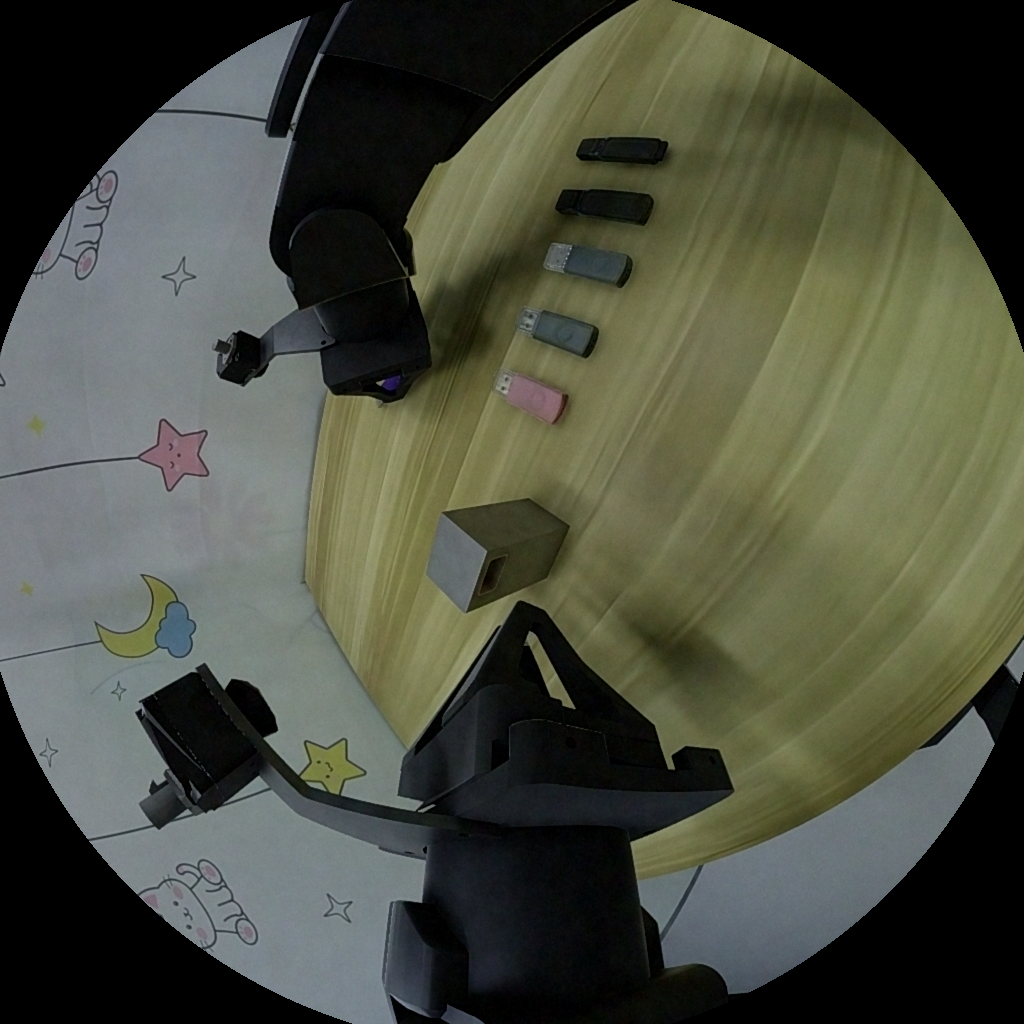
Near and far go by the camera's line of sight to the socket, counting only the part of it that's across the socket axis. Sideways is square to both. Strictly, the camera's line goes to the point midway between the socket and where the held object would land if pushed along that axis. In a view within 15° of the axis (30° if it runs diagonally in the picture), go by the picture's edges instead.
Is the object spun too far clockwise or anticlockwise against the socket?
clockwise

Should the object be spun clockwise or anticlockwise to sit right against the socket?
anticlockwise

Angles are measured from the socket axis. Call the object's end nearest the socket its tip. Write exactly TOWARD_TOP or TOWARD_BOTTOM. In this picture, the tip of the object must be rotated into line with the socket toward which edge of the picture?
TOWARD_BOTTOM

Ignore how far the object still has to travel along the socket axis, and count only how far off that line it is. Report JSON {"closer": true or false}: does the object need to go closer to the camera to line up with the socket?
{"closer": true}

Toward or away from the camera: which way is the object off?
Away from the camera

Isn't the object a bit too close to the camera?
No

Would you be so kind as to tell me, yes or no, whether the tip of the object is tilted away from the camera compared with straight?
Yes

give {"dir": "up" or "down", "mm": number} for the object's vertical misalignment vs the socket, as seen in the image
{"dir": "down", "mm": 4.6}

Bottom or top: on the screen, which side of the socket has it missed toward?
bottom

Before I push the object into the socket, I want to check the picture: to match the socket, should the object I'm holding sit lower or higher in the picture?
higher
